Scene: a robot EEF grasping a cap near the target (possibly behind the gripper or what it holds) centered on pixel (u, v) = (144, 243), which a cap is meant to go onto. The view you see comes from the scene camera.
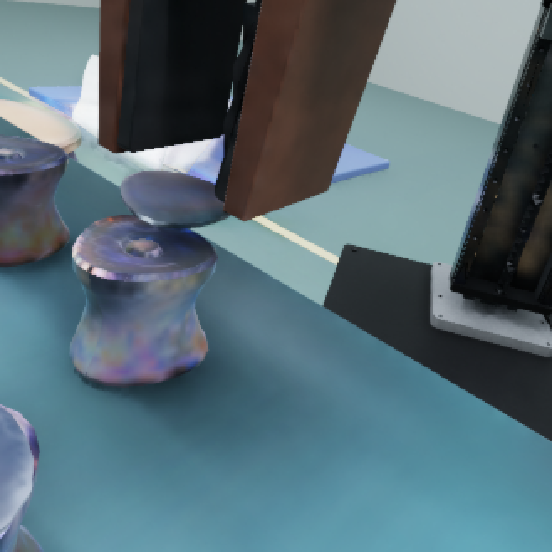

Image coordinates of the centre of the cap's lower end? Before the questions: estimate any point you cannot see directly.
(177, 201)
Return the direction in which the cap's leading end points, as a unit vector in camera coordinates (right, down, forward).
[-0.22, 0.84, 0.50]
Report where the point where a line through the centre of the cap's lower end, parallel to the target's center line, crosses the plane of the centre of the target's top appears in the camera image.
(174, 230)
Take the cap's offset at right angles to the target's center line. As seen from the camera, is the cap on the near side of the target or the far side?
far
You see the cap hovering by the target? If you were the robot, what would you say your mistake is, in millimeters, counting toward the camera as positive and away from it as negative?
-6.2 mm
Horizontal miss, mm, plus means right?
4.8 mm
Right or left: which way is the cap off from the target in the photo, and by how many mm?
Right, 4.8 mm
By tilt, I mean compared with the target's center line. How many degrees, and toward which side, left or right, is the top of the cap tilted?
2 degrees, right
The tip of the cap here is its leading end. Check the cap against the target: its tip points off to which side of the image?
Left
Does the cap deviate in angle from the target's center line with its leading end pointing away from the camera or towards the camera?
Away
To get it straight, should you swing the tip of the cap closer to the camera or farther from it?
closer
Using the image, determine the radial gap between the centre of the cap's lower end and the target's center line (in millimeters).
7.8 mm
